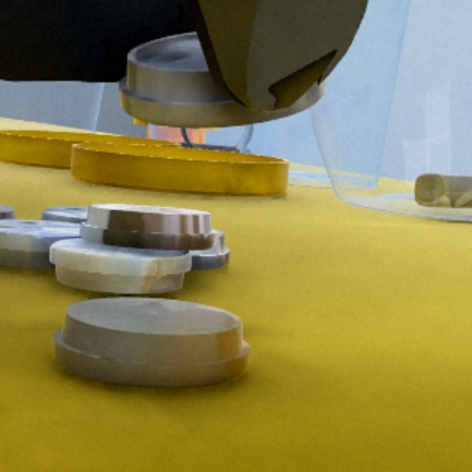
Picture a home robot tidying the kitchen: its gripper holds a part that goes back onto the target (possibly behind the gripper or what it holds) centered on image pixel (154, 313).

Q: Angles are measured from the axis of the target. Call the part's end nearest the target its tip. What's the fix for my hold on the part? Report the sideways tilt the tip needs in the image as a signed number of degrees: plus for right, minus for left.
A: -9°

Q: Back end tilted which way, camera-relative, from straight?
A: Toward the camera.

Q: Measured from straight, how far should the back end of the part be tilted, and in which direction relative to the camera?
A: 15°, away from the camera

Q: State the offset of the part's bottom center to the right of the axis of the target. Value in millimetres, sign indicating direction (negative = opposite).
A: 7

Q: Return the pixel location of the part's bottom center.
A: [223, 99]

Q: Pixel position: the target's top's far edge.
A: [157, 297]

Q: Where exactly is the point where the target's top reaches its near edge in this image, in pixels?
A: [150, 332]

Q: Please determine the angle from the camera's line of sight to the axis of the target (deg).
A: 79 degrees

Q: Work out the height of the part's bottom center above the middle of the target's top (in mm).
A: 28 mm

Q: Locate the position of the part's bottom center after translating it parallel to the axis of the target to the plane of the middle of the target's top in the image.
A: [208, 318]

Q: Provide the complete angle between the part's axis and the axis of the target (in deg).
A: 17 degrees

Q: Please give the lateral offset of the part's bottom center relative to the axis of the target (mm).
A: 7 mm
